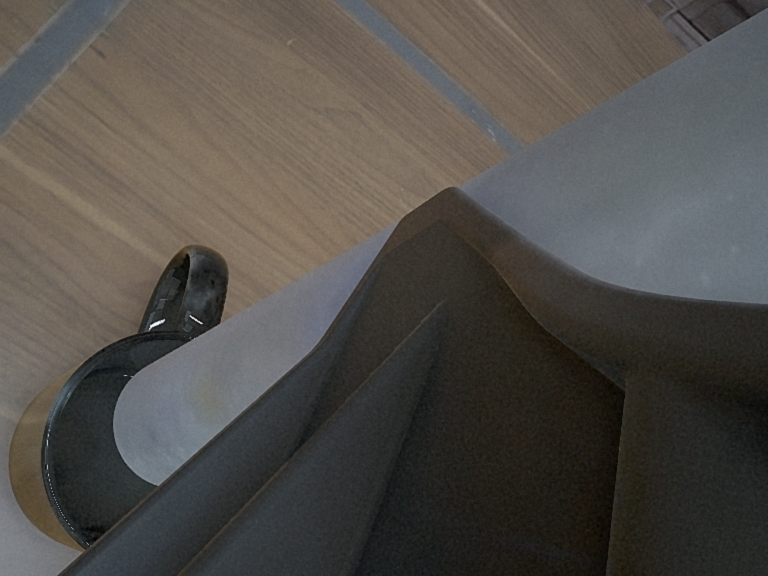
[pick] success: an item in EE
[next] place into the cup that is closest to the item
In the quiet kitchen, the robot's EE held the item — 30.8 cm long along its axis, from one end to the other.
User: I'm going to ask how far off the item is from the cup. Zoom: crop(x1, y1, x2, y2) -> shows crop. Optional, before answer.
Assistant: crop(0, 136, 440, 576)
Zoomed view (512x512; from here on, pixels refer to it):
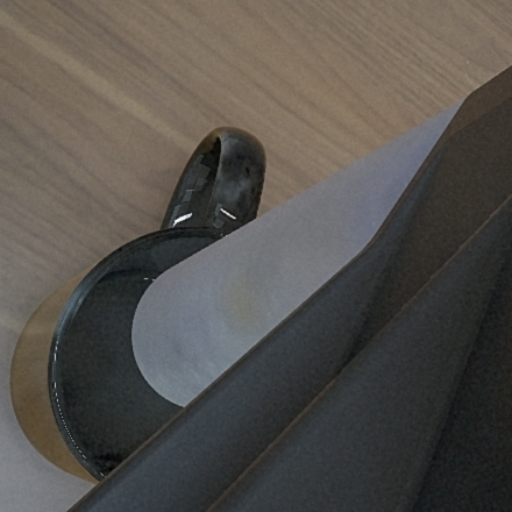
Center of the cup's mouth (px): [199, 360]
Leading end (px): [208, 332]
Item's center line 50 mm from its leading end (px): [271, 313]
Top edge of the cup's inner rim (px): [185, 234]
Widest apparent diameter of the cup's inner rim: 267 px
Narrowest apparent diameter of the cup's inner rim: 250 px
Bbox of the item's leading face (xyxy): [130, 258, 279, 409]
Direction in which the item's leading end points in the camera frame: [-0.55, 0.25, 0.80]
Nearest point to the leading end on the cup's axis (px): [226, 357]
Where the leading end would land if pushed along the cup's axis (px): [183, 338]
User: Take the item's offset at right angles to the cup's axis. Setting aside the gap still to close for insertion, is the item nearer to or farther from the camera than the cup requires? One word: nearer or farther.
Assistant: nearer
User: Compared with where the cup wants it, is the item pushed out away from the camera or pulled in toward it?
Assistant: Pulled in
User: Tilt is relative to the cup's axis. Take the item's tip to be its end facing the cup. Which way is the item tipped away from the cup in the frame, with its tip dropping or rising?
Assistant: dropping
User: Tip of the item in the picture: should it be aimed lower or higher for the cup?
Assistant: higher
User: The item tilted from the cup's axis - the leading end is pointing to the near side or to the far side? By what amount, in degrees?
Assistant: Near side, 1°
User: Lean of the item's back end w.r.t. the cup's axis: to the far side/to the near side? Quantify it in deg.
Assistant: Far side, 1°
